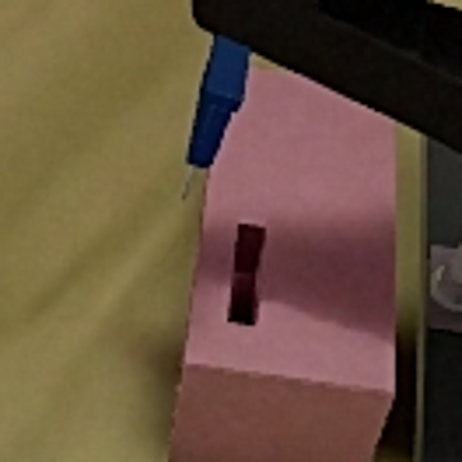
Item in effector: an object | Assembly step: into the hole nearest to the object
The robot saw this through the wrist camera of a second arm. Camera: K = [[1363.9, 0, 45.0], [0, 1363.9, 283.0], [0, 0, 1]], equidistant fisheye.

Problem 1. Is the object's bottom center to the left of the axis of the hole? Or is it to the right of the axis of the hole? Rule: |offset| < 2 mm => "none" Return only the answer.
Left
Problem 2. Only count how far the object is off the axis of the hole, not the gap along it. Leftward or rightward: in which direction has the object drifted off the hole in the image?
Leftward
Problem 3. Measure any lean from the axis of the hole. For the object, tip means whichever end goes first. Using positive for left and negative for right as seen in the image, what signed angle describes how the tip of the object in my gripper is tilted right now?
10°
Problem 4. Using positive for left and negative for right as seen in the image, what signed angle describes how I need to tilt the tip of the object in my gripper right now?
-10°
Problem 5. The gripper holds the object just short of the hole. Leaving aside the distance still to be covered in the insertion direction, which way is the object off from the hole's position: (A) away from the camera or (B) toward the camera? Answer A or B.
B
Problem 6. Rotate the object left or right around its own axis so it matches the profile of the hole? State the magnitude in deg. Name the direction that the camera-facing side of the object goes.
2 degrees right
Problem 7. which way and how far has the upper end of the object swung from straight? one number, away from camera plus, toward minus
+7°
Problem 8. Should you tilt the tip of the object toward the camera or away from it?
away
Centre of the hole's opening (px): [247, 273]
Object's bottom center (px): [190, 165]
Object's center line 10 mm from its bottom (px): [212, 103]
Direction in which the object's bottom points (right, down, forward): [-0.20, 0.69, 0.70]
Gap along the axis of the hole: 27.3 mm
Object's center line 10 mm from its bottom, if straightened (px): [197, 106]
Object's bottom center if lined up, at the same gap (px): [273, 135]
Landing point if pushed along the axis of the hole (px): [172, 304]
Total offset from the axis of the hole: 12.4 mm
